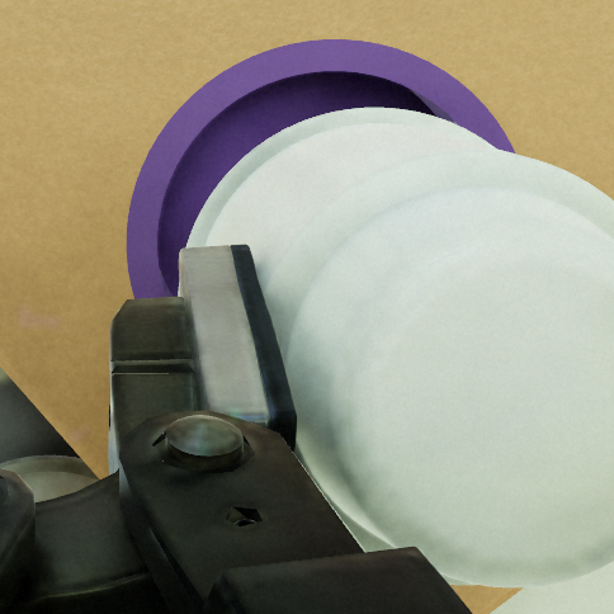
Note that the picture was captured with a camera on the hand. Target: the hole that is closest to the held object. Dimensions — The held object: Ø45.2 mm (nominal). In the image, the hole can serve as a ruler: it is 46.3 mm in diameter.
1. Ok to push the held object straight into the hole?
No. Tilt the held object's back end 6° down in the image, pivoting on its leading end. Shift the held object 0.6 mm up in the image. Then push it straight in.
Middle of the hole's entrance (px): (328, 241)
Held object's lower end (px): (368, 298)
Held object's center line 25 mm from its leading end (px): (410, 329)
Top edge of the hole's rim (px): (334, 71)
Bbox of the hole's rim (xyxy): [157, 71, 499, 405]
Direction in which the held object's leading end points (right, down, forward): [0.03, -0.10, 0.99]

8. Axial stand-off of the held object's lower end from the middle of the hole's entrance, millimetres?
Can't tell exactly from nearly end-on: about 17 to 42 mm. A look from the side would help.
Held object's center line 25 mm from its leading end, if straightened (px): (410, 354)
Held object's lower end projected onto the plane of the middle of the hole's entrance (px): (329, 246)
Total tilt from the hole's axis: 6°
